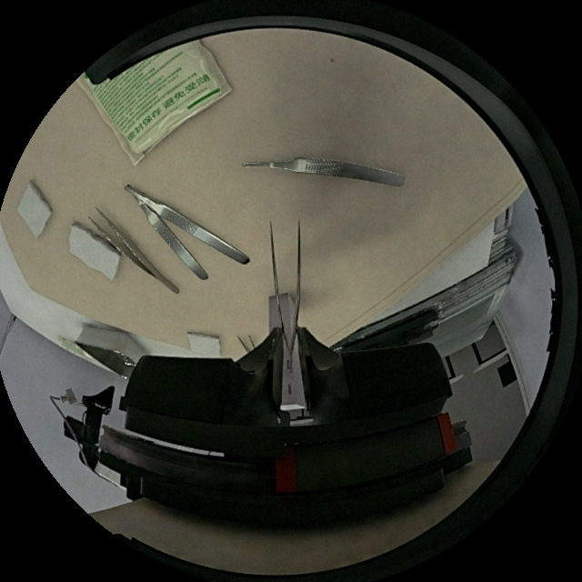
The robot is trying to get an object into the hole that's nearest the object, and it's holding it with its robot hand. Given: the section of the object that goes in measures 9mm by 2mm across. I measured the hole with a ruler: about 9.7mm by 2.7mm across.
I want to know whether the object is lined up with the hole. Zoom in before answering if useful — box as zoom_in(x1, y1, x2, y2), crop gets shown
zoom_in(240, 320, 340, 420)
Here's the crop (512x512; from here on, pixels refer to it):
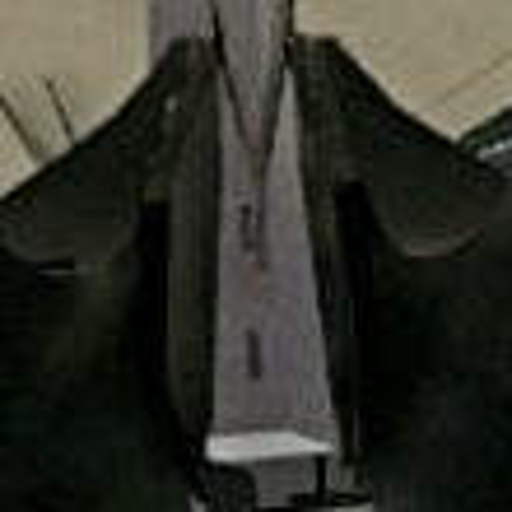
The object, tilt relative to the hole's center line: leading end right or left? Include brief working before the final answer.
Leading end at (261, 260)
50 mm back along its center line: (254, 102)
If it were straight, that would be at (158, 165)
The difference has a component of 88.6 px right
At about 6.92 px/mm, that's 88.6 / 6.92 = 12.8 mm
Its tail end leans asin(12.8 / 50) = 15° that way, so its leading end points left
Final answer: left
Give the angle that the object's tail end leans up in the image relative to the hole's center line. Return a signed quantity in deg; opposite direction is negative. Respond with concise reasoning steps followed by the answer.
Leading end at (261, 260)
50 mm back along its center line: (254, 102)
If it were straight, that would be at (158, 165)
The difference has a component of 60.4 px up in the image
At about 6.65 px/mm, that's 60.4 / 6.65 = 9.1 mm
Its tail end leans asin(9.1 / 50) = 10° that way, so its leading end points down in the image
Final answer: 10
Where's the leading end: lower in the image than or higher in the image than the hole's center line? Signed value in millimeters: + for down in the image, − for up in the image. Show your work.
Leading end at (261, 260), hole at (246, 229)
Gap along the axis ≈ 1.4 mm
Pushed straight in, it lands at (264, 262)
Its miss has a component of 34.3 px down in the image
Scale that way ≈ 5.24 px/mm
Offset = 34.3 / 5.24 = 6.5 mm
Final answer: 6.5
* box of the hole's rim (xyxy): [237, 203, 254, 255]
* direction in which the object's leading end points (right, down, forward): [0.02, 0.75, 0.67]
